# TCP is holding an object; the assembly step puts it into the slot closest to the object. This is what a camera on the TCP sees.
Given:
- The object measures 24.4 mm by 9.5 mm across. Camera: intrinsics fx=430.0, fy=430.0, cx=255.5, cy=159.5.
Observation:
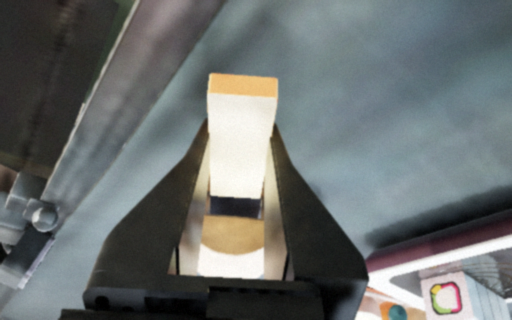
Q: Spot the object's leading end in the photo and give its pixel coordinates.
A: (235, 188)

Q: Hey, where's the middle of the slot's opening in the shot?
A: (235, 205)

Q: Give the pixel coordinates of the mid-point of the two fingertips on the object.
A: (242, 132)

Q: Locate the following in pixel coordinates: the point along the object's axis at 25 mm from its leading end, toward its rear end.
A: (237, 161)

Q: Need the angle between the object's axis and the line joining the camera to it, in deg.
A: 29

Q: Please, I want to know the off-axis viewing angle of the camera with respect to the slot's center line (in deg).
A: 29

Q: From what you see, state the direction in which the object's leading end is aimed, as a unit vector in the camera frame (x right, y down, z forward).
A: [-0.07, 0.54, 0.84]

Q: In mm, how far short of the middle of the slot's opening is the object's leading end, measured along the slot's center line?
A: 9 mm

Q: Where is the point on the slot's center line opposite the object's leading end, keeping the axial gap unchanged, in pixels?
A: (236, 196)

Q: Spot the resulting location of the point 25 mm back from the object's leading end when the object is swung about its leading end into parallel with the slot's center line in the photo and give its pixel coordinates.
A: (238, 160)

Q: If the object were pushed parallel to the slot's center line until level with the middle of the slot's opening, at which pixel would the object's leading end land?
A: (235, 198)

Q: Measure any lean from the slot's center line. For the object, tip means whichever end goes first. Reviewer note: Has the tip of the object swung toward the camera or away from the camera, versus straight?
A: The tip has swung 2° away from the camera.

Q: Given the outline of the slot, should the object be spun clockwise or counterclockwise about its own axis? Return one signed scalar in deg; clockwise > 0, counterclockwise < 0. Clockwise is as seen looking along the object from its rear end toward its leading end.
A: 2

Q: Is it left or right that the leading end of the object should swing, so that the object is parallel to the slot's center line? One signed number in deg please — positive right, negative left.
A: -1

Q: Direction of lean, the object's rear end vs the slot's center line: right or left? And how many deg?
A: 1° left

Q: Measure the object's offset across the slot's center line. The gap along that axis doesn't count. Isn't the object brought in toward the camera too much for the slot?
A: No

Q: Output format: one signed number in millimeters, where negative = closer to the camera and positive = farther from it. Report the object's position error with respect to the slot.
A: 4

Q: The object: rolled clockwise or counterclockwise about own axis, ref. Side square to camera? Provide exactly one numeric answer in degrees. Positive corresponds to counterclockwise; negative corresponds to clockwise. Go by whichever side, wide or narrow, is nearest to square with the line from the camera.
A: 1
